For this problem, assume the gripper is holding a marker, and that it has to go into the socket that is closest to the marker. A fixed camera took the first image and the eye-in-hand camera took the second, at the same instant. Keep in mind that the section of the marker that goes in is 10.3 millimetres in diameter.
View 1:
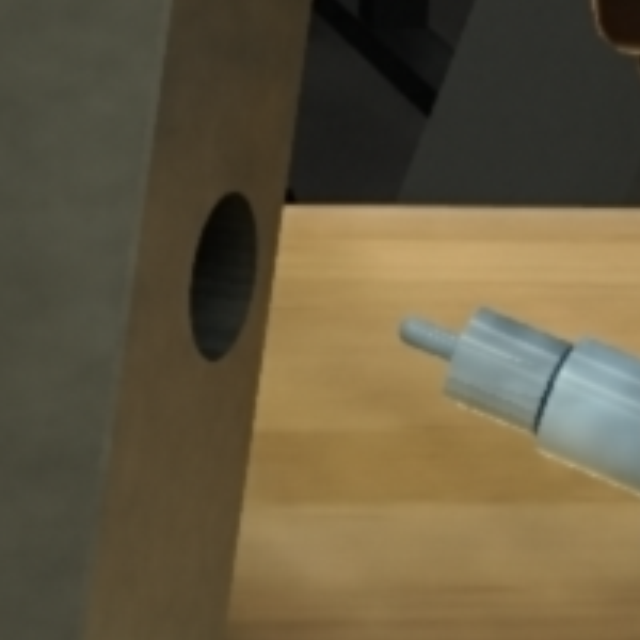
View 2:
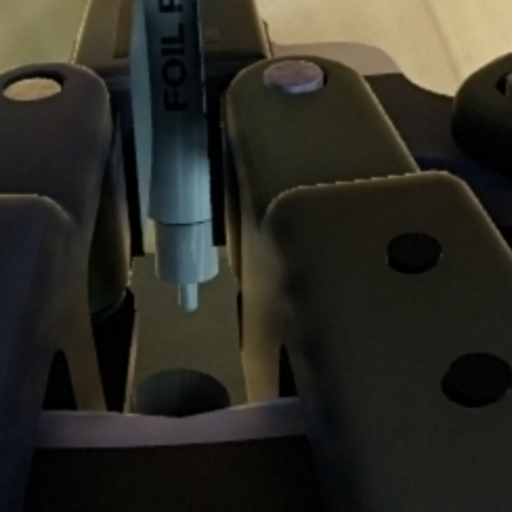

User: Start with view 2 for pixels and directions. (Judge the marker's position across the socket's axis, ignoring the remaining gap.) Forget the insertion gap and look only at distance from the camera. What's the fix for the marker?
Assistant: Move it toward the camera.
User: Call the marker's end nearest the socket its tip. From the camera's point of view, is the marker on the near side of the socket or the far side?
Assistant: The far side.
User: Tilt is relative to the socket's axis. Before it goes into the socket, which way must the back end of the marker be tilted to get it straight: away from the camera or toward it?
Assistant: The back end must be tilted 15° toward the camera.
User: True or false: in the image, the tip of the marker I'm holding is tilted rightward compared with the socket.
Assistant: True
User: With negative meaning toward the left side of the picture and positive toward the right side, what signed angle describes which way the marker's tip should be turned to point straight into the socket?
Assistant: -6°
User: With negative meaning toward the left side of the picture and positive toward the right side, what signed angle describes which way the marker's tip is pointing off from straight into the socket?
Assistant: +6°
